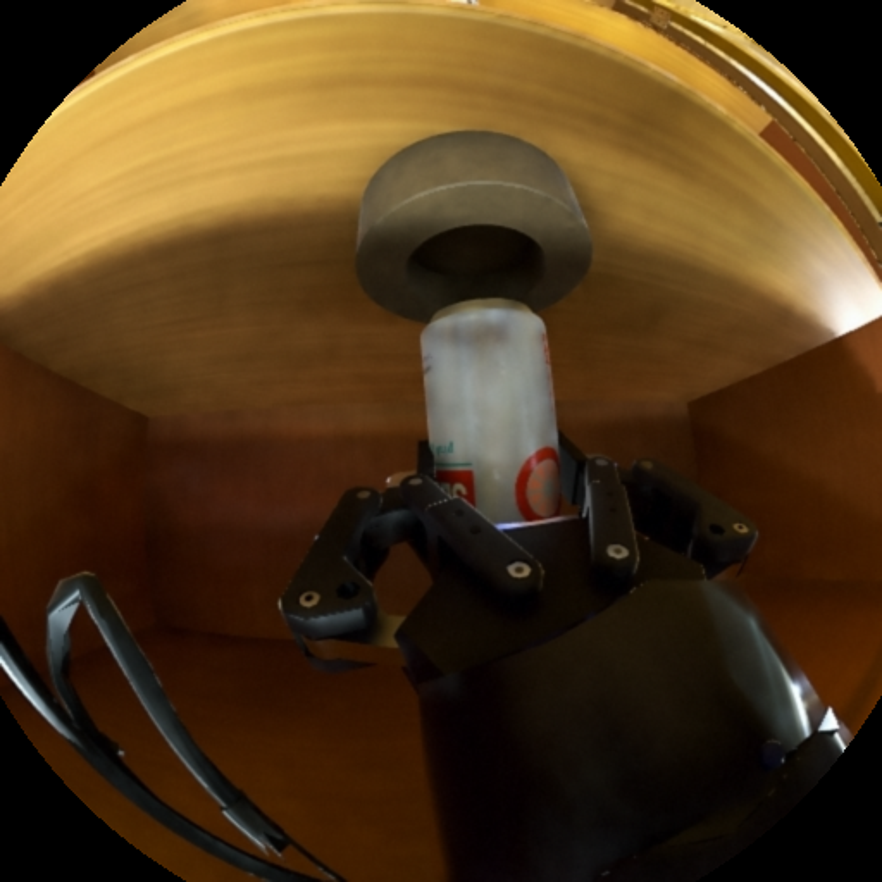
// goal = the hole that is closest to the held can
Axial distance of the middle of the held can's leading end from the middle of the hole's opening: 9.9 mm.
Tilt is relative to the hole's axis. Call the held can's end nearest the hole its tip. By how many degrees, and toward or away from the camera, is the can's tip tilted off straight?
10 degrees, toward the camera.

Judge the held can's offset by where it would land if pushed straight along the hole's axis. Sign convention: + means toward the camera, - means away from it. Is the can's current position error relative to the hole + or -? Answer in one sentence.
The error is -.

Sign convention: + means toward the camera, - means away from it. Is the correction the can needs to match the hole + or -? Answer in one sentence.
The correction is +.
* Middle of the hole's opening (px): [476, 272]
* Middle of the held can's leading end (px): [480, 316]
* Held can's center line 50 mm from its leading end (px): [491, 422]
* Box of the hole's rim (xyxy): [404, 224, 546, 308]
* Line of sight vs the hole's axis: 53 degrees
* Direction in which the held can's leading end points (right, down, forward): [-0.09, -1.00, -0.01]
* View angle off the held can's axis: 71 degrees
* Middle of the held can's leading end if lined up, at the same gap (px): [478, 291]
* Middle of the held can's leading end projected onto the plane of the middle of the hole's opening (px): [478, 298]
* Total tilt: 10 degrees
